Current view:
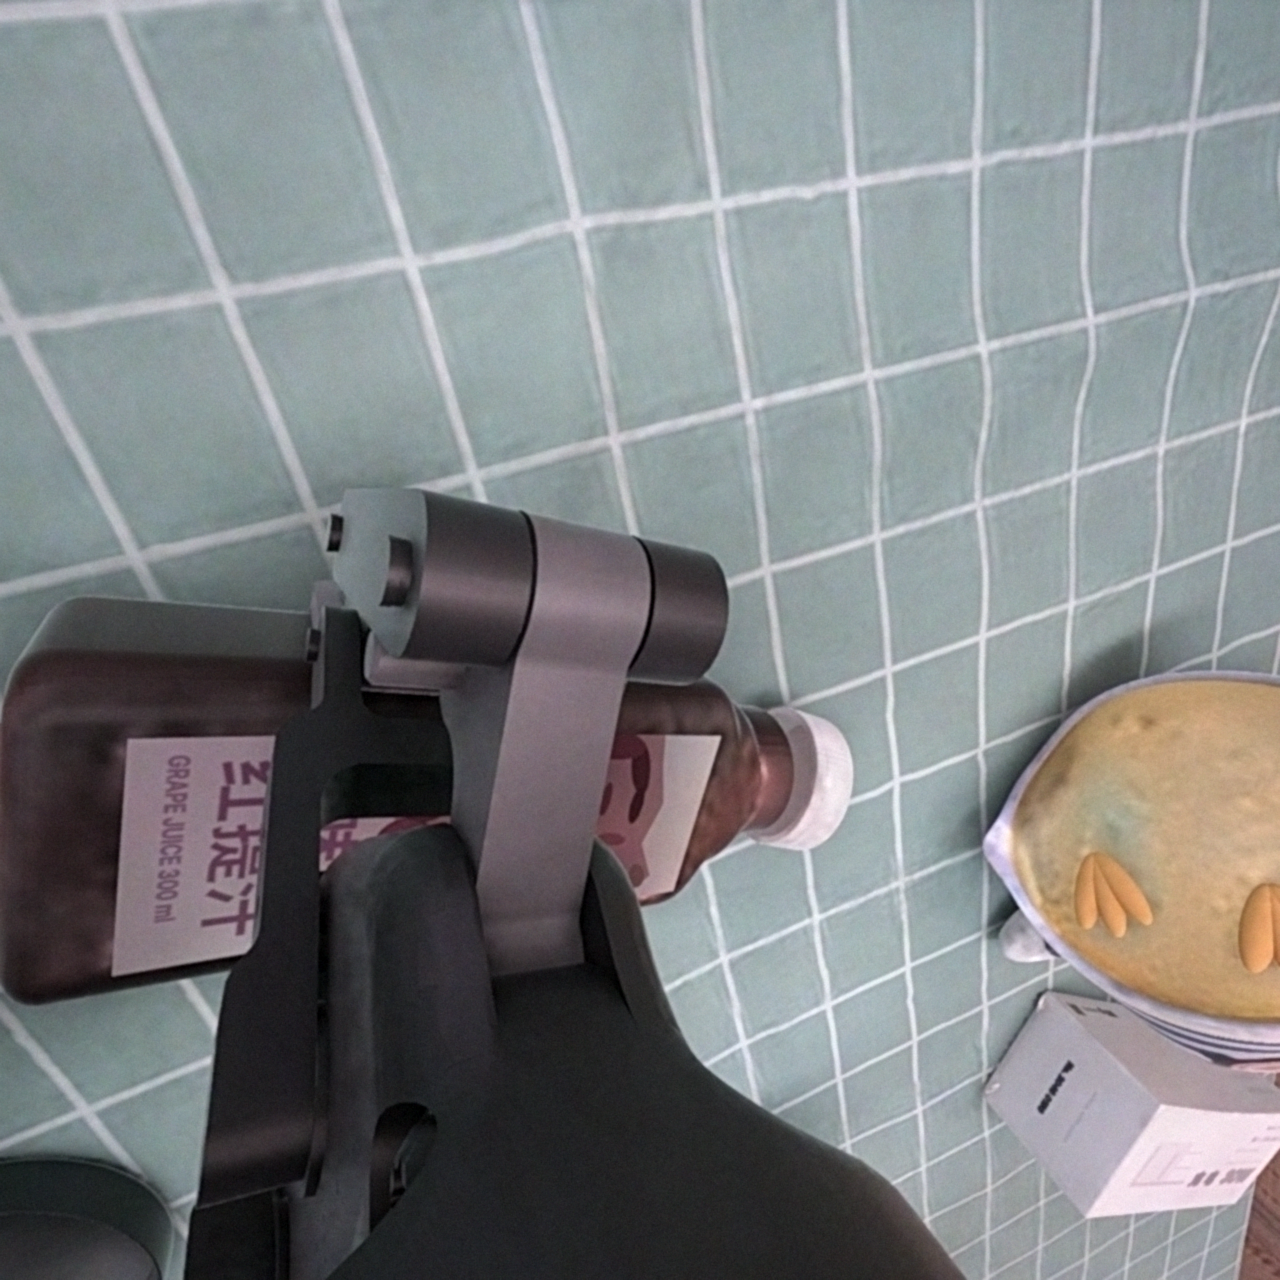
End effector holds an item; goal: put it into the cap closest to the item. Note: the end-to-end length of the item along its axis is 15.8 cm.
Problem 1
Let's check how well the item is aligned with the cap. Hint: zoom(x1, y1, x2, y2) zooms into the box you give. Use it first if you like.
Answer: zoom(540, 540, 890, 890)
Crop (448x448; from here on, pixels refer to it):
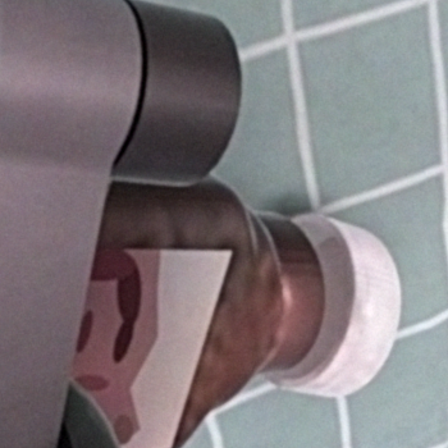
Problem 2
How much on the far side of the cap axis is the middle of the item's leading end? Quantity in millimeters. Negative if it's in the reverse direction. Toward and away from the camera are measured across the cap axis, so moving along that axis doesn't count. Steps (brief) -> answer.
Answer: Leading end at [267, 291], cap at [295, 299]
Gap along the axis ≈ 8.3 mm
Pushed straight in, it lands at [296, 299]
Its miss has a component of 0.7 px to the near side
Scale that way ≈ 2.64 px/mm
Offset = 0.7 / 2.64 = 0.3 mm
=> -0.3
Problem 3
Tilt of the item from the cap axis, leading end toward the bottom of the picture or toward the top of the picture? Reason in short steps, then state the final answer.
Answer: Leading end at [267, 291]
30 mm back along its center line: [161, 295]
If it were straight, that would be at [154, 262]
The difference has a component of 29.7 px toward the bottom of the picture
At about 4.77 px/mm, that's 29.7 / 4.77 = 6.2 mm
Its rear end leans asin(6.2 / 30) = 12° that way, so its leading end points toward the top of the picture
=> Up
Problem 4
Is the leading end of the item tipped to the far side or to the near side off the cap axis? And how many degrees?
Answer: Far side, 10°
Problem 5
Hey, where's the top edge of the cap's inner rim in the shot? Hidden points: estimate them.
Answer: [312, 221]
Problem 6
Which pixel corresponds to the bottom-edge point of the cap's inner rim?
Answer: [277, 378]
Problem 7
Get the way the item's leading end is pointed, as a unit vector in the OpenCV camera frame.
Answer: [0.83, 0.08, 0.56]
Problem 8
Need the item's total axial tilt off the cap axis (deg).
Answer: 15°
